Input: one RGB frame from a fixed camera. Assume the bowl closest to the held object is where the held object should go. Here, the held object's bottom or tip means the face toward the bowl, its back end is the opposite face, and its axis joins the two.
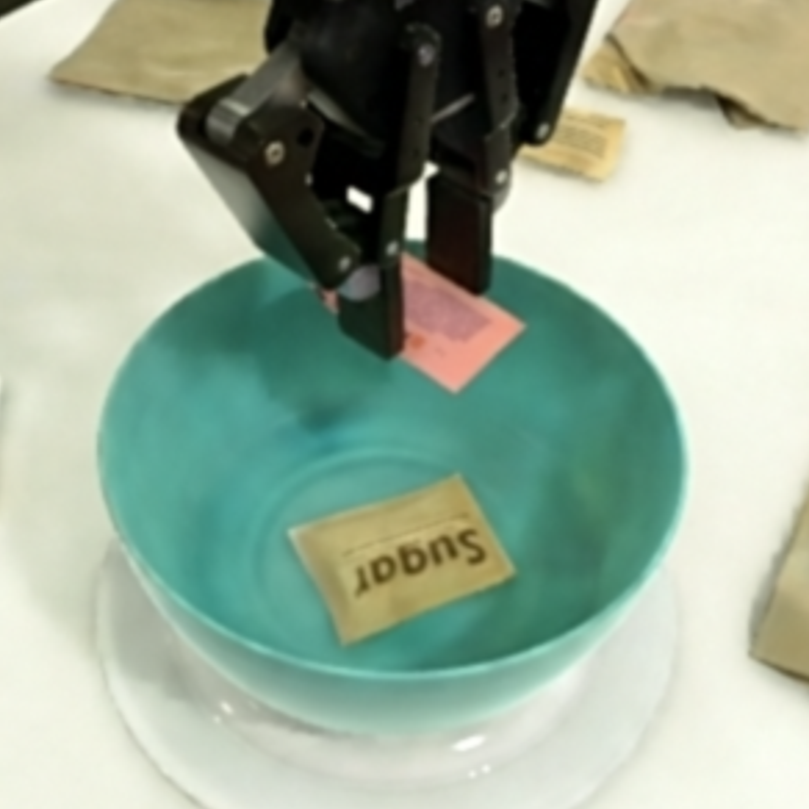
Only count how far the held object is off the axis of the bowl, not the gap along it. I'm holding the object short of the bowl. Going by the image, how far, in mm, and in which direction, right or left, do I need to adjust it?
5.2 mm, left
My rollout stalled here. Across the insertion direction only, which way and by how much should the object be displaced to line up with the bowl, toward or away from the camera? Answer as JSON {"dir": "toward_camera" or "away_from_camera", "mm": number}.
{"dir": "toward_camera", "mm": 33.4}
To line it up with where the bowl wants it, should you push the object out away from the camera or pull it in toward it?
Pull in
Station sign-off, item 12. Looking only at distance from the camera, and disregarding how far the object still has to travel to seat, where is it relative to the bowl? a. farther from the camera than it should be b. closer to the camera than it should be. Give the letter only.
a
